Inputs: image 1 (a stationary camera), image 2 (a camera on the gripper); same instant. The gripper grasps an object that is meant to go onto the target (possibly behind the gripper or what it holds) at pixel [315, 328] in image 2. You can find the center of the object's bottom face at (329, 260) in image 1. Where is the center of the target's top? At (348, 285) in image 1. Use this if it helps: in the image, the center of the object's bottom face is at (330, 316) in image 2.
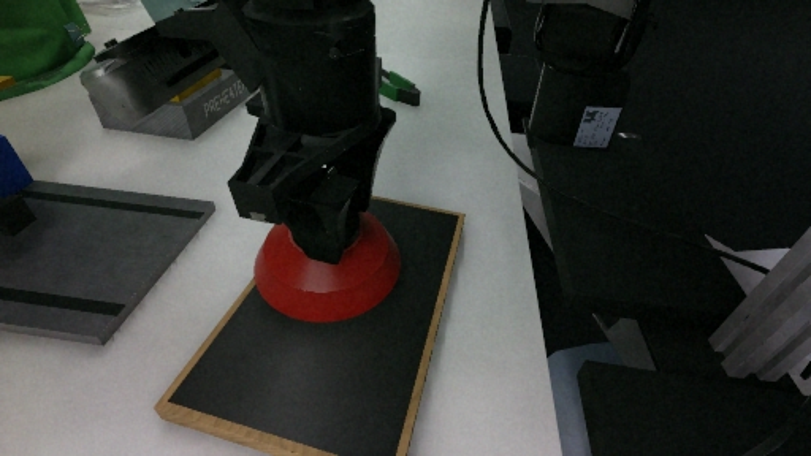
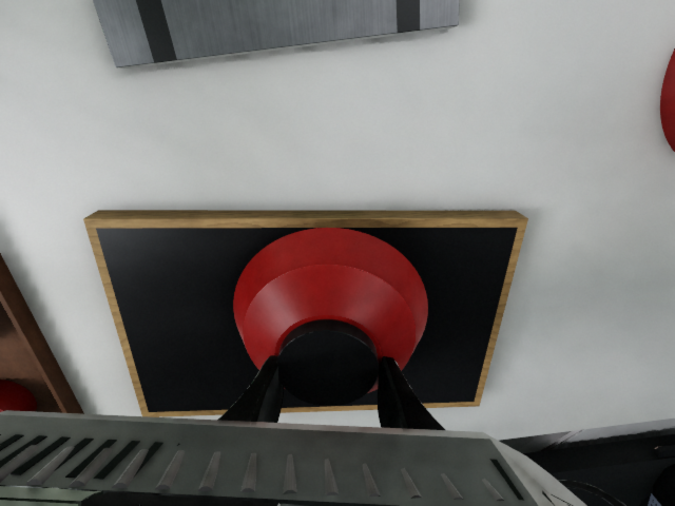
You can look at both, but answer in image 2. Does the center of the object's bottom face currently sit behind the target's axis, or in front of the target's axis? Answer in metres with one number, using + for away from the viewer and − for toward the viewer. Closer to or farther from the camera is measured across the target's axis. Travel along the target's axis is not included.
-0.0180

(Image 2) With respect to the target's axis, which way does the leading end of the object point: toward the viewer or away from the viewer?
Toward

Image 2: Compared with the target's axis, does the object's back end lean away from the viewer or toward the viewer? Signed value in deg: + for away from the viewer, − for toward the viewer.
2.1

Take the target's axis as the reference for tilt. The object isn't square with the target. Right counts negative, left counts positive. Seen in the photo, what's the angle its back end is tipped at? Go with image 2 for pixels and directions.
4.3°

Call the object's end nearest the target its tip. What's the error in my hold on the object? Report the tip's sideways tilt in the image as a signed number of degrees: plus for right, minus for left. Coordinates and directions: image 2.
4.3°

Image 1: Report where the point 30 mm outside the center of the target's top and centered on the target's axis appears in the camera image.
(347, 256)

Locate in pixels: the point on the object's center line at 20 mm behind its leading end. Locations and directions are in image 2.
(329, 340)

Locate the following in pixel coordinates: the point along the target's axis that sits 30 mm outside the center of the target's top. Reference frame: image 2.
(315, 364)

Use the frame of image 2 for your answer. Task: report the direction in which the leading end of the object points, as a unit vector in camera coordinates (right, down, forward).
[0.02, -0.46, 0.89]

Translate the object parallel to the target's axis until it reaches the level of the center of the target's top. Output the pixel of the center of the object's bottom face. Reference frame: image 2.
(329, 303)

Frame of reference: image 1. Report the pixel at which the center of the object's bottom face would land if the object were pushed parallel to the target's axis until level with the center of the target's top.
(330, 272)
